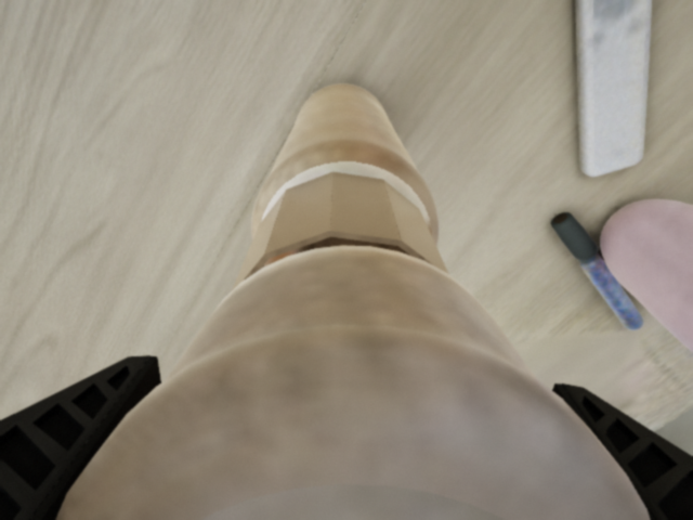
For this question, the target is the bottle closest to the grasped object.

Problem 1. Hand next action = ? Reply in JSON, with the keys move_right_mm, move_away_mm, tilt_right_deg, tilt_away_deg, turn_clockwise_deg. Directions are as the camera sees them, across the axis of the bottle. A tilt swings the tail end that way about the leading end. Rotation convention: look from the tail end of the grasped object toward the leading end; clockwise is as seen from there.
{"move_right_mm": -0.9, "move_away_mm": -0.1, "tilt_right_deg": 1, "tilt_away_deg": 12, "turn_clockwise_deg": 0}
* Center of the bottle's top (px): (344, 338)
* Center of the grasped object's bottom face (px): (350, 394)
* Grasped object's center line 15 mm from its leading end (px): (350, 450)
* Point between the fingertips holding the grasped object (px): (351, 407)
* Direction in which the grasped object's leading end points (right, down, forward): [0.00, -0.30, 0.95]
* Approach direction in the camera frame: [-0.02, -0.50, 0.87]
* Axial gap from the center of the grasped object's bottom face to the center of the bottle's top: 0.0173 m
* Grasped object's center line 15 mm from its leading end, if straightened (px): (352, 463)
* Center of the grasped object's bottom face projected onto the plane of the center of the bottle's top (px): (348, 338)
